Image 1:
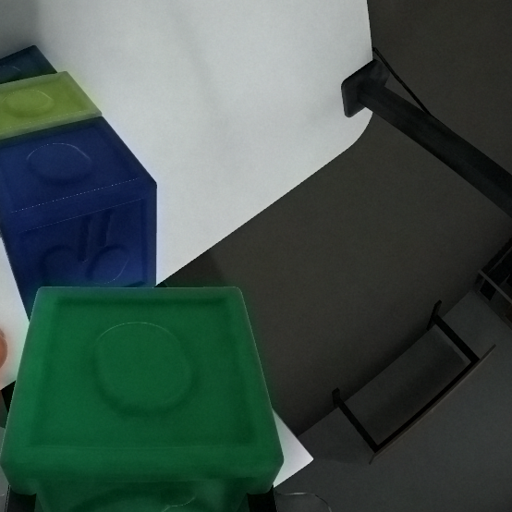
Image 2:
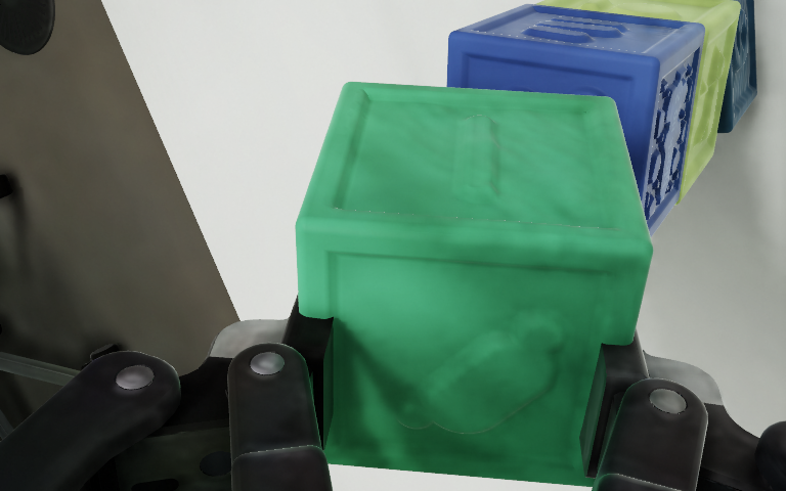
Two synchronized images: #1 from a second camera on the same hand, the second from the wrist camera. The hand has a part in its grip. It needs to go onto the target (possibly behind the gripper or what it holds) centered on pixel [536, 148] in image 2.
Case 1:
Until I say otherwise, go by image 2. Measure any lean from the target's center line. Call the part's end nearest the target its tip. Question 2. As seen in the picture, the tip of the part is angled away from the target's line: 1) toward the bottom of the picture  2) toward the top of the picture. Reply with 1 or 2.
2
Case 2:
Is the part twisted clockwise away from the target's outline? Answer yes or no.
Yes
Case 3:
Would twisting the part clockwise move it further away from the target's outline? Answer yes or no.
Yes
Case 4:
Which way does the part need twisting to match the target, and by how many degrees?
Counterclockwise, 3°
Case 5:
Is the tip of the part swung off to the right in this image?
No.
